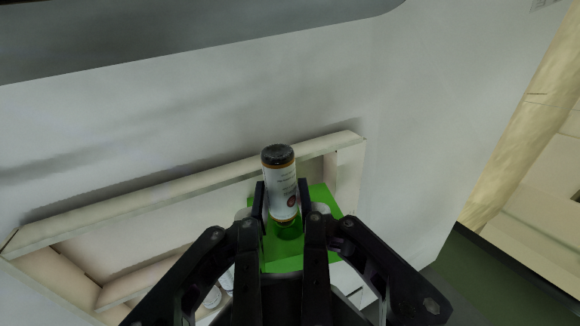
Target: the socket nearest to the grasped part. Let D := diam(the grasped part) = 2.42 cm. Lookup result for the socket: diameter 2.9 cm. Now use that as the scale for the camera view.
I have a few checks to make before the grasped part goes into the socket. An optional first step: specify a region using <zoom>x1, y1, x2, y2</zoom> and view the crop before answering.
<zoom>170, 130, 330, 290</zoom>
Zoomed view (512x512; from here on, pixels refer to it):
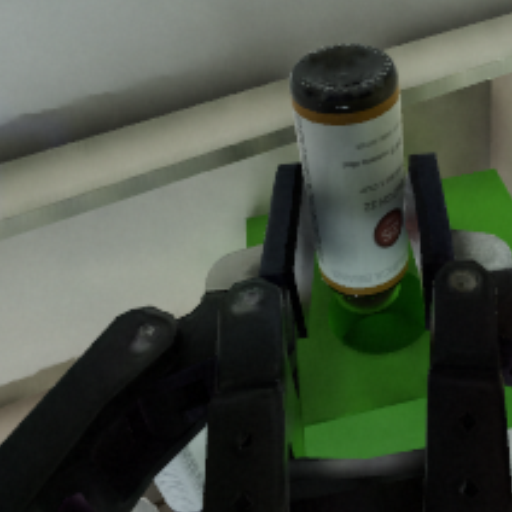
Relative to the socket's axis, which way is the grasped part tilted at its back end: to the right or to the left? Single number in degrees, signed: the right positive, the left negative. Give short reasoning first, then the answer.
Leading end at [367, 286]
50 mm back along its center line: [350, 141]
If it were straight, that would be at [346, 142]
The difference has a component of 4.5 px to the right
At about 4.3 px/mm, that's 4.5 / 4.3 = 1.0 mm
Its back end leans asin(1.0 / 50) = 1° that way, so its leading end points to the left
So: 1
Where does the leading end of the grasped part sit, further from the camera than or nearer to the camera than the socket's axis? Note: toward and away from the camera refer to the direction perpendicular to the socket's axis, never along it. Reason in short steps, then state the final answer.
Leading end at [367, 286], socket at [380, 307]
Gap along the axis ≈ 4.3 mm
Pushed straight in, it lands at [368, 296]
Its miss has a component of 12.9 px further from the camera
Scale that way ≈ 2.91 px/mm
Offset = 12.9 / 2.91 = 4.4 mm
So: further
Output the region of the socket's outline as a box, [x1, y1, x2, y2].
[327, 267, 433, 354]
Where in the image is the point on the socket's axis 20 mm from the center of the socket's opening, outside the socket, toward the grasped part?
[373, 257]
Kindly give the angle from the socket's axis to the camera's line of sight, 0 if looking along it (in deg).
39 degrees
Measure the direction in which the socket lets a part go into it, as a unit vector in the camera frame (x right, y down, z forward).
[0.08, 0.83, 0.56]
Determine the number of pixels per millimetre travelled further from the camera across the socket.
3.0
